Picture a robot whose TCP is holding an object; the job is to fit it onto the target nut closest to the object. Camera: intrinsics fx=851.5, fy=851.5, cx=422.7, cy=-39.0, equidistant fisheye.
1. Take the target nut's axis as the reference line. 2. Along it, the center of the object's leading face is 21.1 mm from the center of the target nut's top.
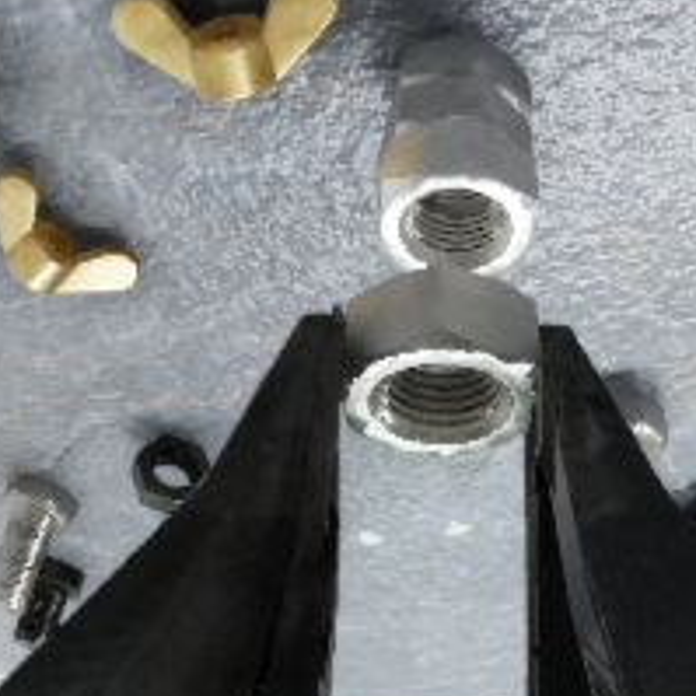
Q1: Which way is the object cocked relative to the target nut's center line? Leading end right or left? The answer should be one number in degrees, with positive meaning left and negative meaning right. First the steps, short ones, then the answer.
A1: Leading end at [441, 328]
10 mm back along its center line: [441, 388]
If it were straight, that would be at [439, 388]
The difference has a component of 1.9 px right
At about 8.29 px/mm, that's 1.9 / 8.29 = 0.2 mm
Its back end leans asin(0.2 / 10) = 1° that way, so its leading end points left
Answer: 1
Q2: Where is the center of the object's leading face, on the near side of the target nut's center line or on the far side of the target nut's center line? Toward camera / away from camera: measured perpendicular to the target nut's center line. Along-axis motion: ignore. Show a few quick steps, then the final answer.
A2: Leading end at [441, 328], target nut at [454, 231]
Gap along the axis ≈ 21.1 mm
Pushed straight on, it lands at [445, 223]
Its miss has a component of 7.0 px to the near side
Scale that way ≈ 4.94 px/mm
Offset = 7.0 / 4.94 = 1.4 mm
Answer: near side
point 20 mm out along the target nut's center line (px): [451, 329]
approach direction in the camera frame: [0.05, -0.40, 0.91]
